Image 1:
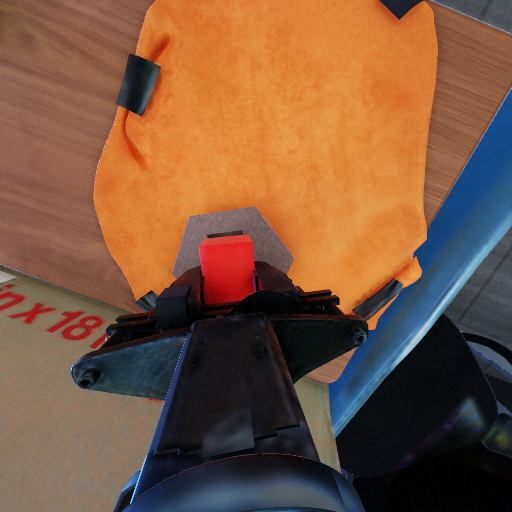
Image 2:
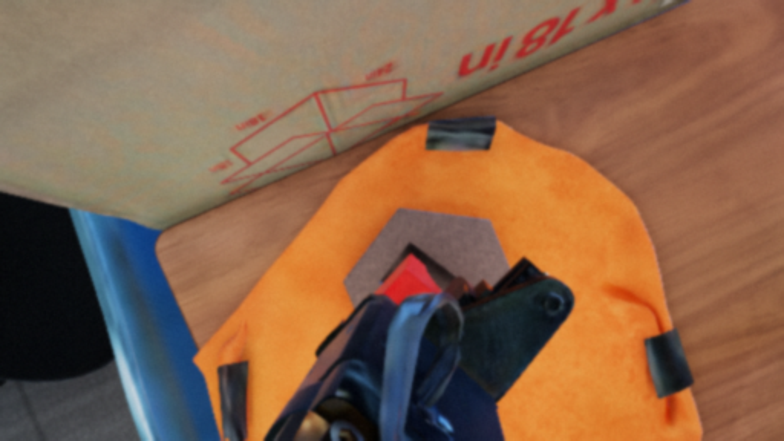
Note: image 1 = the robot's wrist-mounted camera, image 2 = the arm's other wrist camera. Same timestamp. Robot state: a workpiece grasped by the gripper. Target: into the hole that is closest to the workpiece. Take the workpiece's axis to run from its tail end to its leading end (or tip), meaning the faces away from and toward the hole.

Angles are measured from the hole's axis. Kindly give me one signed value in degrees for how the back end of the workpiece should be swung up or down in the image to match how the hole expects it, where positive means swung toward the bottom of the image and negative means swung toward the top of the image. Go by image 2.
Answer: -7°

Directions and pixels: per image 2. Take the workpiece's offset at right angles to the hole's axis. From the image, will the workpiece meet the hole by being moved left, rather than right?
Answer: No

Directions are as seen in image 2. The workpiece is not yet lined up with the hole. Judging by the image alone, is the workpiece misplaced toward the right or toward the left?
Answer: Toward the left

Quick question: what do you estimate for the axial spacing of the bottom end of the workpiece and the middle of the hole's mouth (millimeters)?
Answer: 26

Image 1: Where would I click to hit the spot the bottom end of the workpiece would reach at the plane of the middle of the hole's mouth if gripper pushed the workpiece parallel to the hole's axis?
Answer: (237, 266)

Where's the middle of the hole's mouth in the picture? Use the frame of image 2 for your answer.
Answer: (434, 293)

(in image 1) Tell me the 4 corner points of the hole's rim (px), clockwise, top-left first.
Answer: (206, 234), (242, 229), (253, 296), (220, 300)

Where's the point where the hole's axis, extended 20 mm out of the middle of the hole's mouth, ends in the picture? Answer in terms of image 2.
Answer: (440, 300)

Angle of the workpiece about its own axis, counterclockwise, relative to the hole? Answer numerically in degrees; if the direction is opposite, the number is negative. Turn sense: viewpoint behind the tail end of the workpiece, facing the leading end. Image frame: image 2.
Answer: -4

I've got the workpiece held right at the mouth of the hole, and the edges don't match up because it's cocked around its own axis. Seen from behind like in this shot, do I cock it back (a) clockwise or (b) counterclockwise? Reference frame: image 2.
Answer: b

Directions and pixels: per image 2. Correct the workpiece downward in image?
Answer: No

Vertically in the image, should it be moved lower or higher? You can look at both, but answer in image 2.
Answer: Higher

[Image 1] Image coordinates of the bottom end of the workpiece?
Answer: (231, 276)

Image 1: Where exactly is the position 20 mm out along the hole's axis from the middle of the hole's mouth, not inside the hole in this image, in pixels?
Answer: (225, 274)

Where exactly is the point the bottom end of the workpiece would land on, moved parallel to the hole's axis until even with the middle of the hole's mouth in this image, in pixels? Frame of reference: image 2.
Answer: (428, 300)

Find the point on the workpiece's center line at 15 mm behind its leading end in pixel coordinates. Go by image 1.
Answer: (231, 284)

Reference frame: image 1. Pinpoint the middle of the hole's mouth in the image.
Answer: (230, 266)

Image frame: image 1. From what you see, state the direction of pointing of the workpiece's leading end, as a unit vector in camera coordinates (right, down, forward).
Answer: [-0.12, -0.23, 0.96]

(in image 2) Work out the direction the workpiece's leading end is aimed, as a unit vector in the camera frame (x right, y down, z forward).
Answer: [0.11, -0.12, 0.99]

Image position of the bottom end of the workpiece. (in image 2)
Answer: (435, 312)

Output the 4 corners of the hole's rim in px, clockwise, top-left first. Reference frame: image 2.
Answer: (409, 241), (490, 303), (459, 344), (378, 283)

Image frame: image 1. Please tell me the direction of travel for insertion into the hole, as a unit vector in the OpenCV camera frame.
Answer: [0.07, -0.23, 0.97]
